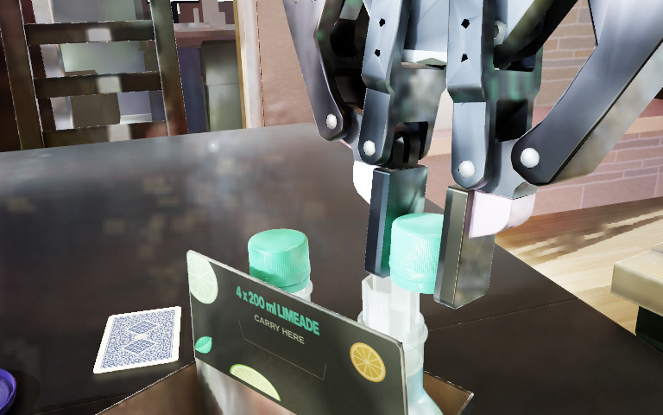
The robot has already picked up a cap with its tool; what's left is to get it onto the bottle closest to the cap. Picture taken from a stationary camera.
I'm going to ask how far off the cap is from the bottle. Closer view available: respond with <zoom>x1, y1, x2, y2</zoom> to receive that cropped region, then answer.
<zoom>320, 150, 570, 400</zoom>
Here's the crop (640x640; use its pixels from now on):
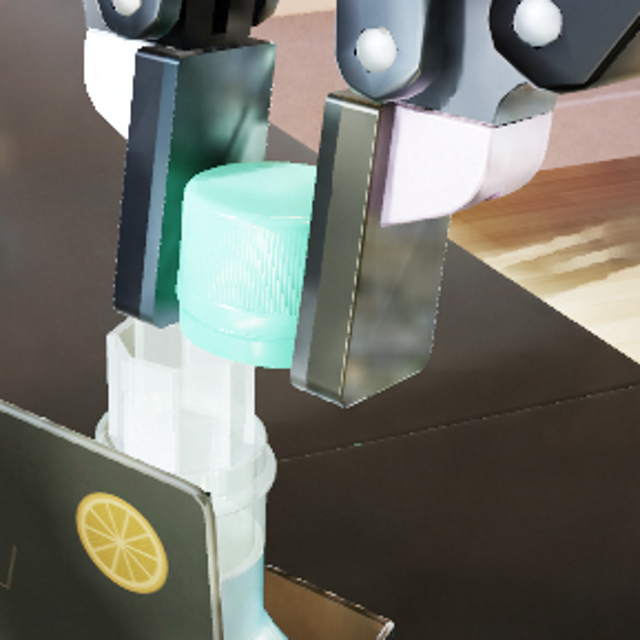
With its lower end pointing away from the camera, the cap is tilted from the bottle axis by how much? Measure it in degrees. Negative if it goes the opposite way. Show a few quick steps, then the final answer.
If it were straight, the cap would be seen about 63° from end-on
It's seen about 66° from end-on
Its tail end leans 66 - 63 = 3° away from the camera, so its lower end points towards the camera
Answer: -3
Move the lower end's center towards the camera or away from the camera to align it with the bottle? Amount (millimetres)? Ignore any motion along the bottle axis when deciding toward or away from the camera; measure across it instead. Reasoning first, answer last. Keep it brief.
Lower end at (271, 328), bottle at (180, 338)
Gap along the axis ≈ 4.6 mm
Pushed straight on, it lands at (271, 359)
Its miss has a component of 18.3 px towards the camera
Scale that way ≈ 3.43 px/mm
Offset = 18.3 / 3.43 = 5.3 mm
Answer: away, 5.3 mm
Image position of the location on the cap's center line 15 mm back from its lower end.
(278, 222)
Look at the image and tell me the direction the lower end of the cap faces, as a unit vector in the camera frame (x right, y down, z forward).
[-0.01, 0.96, 0.29]
